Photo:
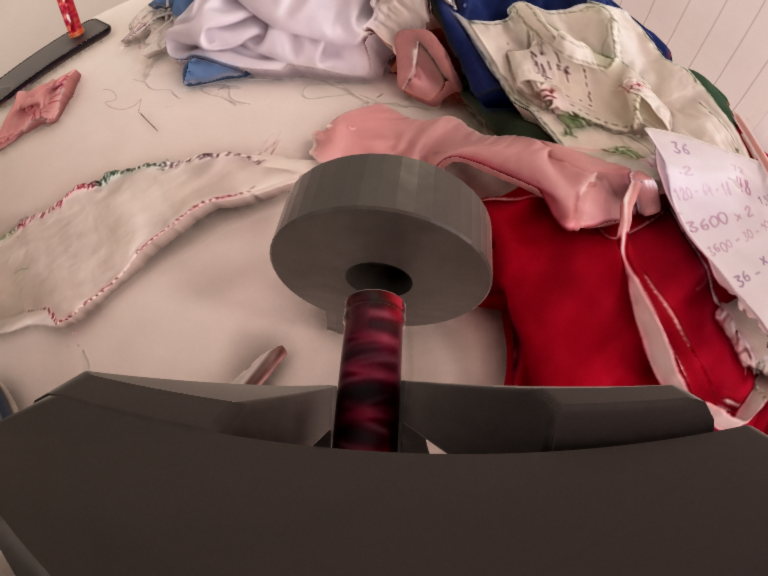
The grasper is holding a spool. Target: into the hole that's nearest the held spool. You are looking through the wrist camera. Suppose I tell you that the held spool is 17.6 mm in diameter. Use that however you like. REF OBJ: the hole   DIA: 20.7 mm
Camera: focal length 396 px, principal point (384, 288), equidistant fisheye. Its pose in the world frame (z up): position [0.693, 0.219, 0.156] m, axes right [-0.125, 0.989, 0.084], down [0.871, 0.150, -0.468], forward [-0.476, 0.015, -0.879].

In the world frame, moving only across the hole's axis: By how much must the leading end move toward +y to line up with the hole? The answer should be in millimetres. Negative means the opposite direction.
-0.1

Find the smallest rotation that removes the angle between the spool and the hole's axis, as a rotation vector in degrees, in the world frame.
[0, 3, -4]

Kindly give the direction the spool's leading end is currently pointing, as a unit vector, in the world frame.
[-1.00, -0.07, -0.04]

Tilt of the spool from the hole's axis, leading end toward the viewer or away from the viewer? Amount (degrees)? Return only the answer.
Away, 3°

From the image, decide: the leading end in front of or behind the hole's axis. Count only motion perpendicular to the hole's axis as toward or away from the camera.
In front

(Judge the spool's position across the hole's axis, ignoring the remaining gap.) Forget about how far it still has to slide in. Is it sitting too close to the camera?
Yes

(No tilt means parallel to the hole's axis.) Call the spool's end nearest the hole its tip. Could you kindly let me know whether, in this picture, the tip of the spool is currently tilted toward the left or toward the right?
The tip is tilted toward the left.

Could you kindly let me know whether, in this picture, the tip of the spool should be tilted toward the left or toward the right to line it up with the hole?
The tip should be tilted toward the right.
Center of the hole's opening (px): (378, 281)
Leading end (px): (375, 302)
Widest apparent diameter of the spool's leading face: 60 px
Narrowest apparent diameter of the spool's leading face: 29 px
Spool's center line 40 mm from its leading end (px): (365, 441)
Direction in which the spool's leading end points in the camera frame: [0.06, -0.86, 0.51]
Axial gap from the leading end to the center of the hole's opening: 8.2 mm
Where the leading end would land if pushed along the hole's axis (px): (379, 278)
